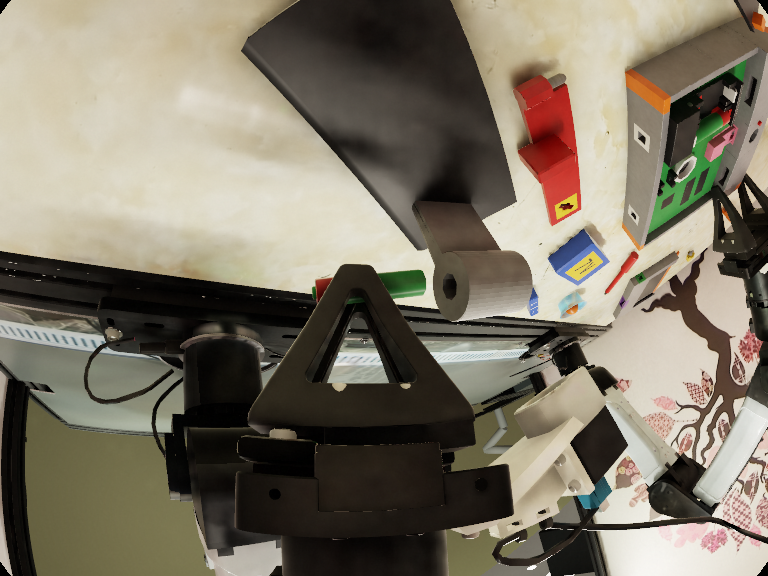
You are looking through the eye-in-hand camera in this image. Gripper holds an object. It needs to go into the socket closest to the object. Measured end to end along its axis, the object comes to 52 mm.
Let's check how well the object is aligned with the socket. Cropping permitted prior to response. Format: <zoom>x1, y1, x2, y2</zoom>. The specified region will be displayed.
<zoom>360, 210, 460, 310</zoom>
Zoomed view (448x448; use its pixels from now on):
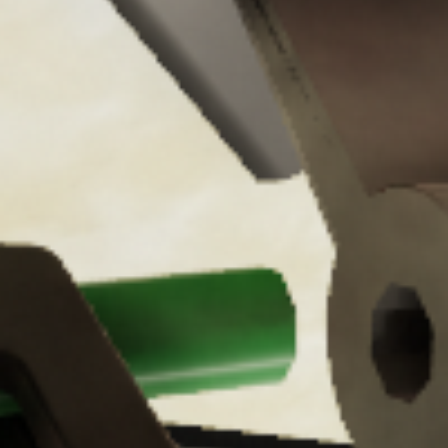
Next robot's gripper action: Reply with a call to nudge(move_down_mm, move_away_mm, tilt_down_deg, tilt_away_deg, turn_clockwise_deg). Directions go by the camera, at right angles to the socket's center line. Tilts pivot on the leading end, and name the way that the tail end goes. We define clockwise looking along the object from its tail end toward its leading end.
nudge(3.1, 0.8, -1, -6, 0)
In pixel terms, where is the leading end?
[278, 323]
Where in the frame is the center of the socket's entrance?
[401, 343]
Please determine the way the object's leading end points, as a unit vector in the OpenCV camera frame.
[0.97, -0.10, 0.24]
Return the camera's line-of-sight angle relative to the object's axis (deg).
69
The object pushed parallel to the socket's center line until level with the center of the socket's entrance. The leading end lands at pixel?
[402, 315]
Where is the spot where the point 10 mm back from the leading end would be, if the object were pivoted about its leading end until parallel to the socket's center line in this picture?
[192, 329]
